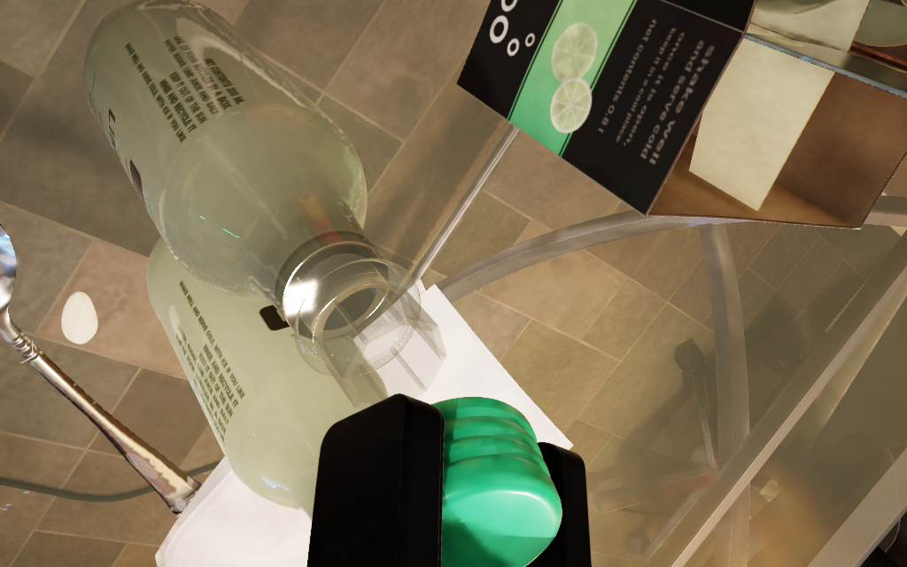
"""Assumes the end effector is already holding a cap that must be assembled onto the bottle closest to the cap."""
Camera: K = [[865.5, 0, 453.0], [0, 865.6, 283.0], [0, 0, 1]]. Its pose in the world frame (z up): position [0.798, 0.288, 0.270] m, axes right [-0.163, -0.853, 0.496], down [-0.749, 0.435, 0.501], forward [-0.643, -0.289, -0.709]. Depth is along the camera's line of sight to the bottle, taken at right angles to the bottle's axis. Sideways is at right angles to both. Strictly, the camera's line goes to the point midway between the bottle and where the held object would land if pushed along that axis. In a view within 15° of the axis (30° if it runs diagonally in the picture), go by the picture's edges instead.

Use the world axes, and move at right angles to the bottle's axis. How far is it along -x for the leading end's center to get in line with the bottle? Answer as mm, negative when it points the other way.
+1
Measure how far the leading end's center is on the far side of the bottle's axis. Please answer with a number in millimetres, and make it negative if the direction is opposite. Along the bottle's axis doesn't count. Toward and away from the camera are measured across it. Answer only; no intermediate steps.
-1
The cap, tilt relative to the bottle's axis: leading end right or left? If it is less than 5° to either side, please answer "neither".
Right
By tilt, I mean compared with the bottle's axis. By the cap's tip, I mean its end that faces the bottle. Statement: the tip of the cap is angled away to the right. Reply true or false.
true
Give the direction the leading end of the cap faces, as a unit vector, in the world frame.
[0.02, -0.29, -0.96]
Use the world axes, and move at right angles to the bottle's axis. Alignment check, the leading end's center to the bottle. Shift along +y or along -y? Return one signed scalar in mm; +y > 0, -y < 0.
-2
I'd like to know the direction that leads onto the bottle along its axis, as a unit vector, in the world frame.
[0.00, 0.00, -1.00]
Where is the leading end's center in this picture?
(452, 451)
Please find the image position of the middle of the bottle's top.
(396, 366)
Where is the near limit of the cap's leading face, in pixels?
(417, 405)
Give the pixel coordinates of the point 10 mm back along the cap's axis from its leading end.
(467, 503)
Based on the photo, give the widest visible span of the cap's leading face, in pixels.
165
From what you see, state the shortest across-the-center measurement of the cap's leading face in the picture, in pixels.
104
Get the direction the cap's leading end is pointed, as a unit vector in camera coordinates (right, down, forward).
[-0.23, -0.62, 0.75]
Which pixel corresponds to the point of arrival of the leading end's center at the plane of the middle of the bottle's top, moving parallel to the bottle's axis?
(388, 368)
